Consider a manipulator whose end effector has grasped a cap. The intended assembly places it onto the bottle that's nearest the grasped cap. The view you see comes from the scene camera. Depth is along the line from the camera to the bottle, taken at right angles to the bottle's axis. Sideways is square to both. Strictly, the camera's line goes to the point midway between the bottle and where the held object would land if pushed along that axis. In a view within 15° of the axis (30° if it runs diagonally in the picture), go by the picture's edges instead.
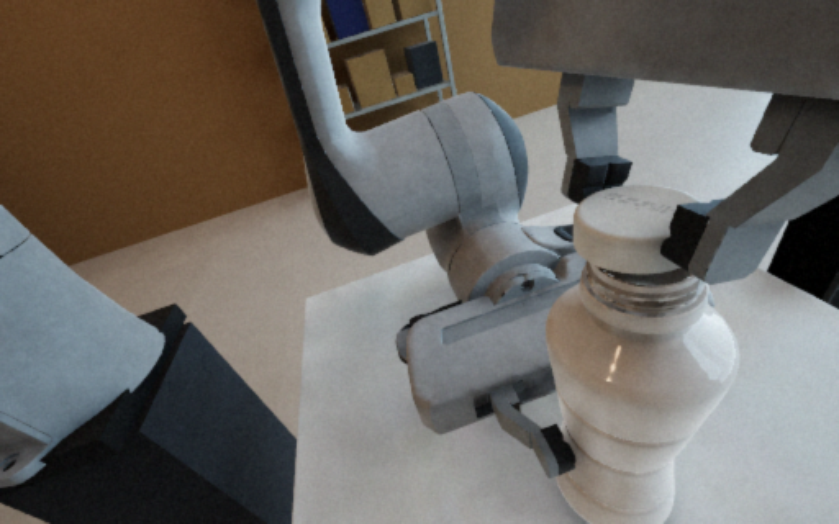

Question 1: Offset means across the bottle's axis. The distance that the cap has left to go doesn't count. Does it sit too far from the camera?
Yes.
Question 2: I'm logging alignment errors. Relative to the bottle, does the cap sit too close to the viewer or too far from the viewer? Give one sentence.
It sits too far from the viewer.
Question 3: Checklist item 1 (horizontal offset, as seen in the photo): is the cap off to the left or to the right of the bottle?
Left
